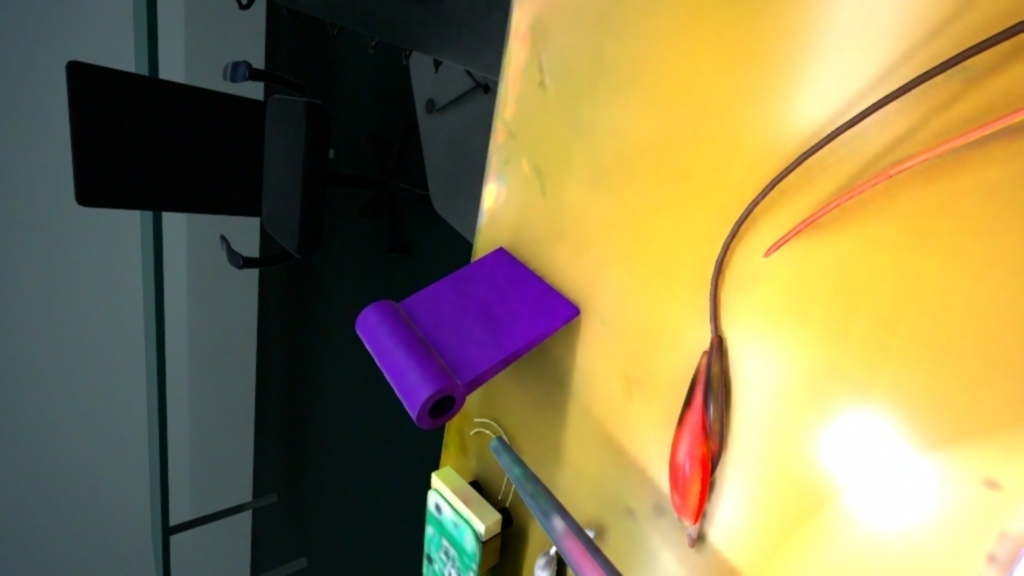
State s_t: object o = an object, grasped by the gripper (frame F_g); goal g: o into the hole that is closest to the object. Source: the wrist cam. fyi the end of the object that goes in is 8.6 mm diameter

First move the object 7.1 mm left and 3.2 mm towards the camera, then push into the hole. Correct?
Not yet. Tilt the object's tail end 7° towards the camera, pivoting on its leading end. Then make that move, and push it straight in.
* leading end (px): (495, 441)
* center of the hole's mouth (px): (442, 407)
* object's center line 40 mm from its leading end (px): (580, 553)
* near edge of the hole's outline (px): (436, 400)
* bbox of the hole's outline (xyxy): [427, 394, 456, 419]
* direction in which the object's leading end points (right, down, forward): [-0.61, -0.59, 0.53]
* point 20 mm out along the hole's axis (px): (473, 450)
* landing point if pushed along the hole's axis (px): (461, 398)
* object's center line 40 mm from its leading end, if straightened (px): (579, 550)
